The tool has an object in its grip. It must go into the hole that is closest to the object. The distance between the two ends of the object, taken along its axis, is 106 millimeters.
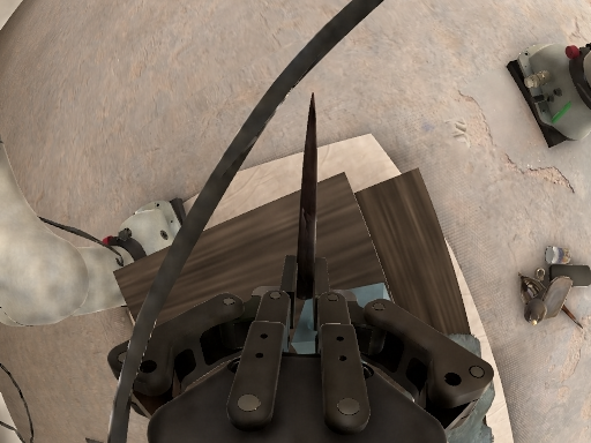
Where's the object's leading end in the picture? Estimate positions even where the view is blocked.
(304, 294)
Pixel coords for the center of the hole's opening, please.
(318, 320)
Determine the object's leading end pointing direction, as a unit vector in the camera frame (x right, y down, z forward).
[-0.03, 0.91, 0.41]
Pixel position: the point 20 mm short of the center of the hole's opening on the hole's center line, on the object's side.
(305, 297)
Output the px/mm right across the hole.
1.7
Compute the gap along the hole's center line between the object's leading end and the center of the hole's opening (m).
0.022 m
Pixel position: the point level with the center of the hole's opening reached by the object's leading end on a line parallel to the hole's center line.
(318, 320)
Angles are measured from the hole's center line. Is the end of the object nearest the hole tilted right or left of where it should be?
left
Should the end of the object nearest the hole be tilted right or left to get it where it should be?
right
